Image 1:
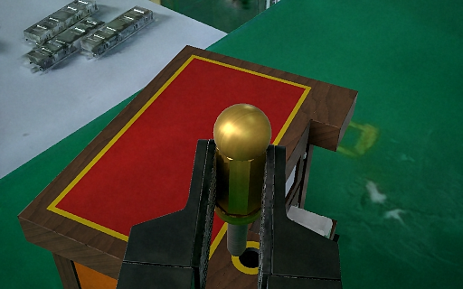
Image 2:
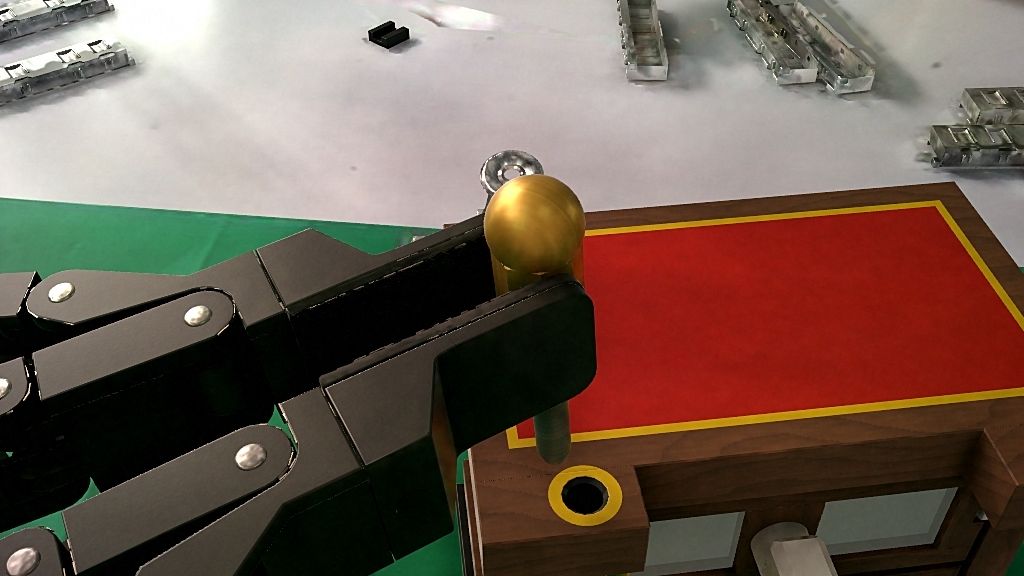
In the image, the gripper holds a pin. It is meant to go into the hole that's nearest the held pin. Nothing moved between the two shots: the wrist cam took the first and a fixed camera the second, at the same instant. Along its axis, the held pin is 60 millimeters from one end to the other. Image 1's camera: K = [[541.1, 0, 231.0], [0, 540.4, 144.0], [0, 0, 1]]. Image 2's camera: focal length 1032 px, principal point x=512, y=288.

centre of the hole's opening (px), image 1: x=251, y=257
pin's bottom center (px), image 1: x=236, y=251
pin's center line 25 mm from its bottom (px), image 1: x=238, y=202
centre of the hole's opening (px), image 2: x=585, y=494
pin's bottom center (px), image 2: x=554, y=456
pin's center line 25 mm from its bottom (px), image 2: x=546, y=360
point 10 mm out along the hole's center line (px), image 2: x=587, y=458
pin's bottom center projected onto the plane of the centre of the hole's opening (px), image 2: x=553, y=482
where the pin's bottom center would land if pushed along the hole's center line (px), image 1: x=235, y=265

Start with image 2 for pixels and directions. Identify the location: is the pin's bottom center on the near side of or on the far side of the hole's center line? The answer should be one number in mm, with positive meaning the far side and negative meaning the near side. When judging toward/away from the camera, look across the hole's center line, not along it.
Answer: +2

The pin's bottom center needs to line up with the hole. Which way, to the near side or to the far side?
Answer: near side

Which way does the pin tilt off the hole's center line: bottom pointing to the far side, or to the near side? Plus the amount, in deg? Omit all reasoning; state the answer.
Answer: 3° to the far side

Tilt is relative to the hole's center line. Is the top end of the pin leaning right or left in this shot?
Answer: Left.

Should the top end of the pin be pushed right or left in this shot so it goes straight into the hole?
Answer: Right.

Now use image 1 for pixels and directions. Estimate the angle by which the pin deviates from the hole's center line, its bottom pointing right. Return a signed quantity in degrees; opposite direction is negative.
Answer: 0

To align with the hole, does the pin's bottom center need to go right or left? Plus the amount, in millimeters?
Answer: 5 mm right

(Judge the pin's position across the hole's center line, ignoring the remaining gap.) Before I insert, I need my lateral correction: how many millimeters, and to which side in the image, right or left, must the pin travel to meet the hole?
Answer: 5 mm, right
